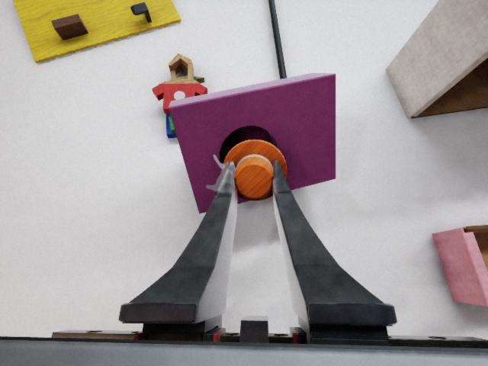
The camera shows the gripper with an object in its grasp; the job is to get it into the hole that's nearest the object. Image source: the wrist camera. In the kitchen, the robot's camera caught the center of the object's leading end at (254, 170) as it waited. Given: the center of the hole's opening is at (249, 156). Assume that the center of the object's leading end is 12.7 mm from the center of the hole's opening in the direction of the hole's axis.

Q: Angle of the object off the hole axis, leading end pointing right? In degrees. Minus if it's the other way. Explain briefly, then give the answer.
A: Leading end at (254, 170)
10 mm back along its center line: (254, 177)
If it were straight, that would be at (259, 177)
The difference has a component of 4.9 px left
At about 1.82 px/mm, that's 4.9 / 1.82 = 2.7 mm
Its back end leans asin(2.7 / 10) = 16° that way, so its leading end points right
=> 16
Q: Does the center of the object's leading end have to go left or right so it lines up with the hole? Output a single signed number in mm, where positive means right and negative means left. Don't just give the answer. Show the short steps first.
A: Leading end at (254, 170), hole at (249, 156)
Gap along the axis ≈ 12.7 mm
Pushed straight in, it lands at (249, 162)
Its miss has a component of 0.0 px left
Scale that way ≈ 1.59 px/mm
Offset = 0.0 / 1.59 = 0.0 mm
=> 0.0
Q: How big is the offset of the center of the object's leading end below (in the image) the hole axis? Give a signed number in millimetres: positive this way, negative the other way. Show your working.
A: Leading end at (254, 170), hole at (249, 156)
Gap along the axis ≈ 12.7 mm
Pushed straight in, it lands at (249, 162)
Its miss has a component of 6.8 px down in the image
Scale that way ≈ 1.55 px/mm
Offset = 6.8 / 1.55 = 4.4 mm
=> 4.4
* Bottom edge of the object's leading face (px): (254, 198)
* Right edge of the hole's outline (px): (278, 154)
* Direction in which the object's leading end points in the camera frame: [0.06, -0.40, 0.92]
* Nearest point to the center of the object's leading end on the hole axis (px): (254, 163)
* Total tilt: 16 degrees
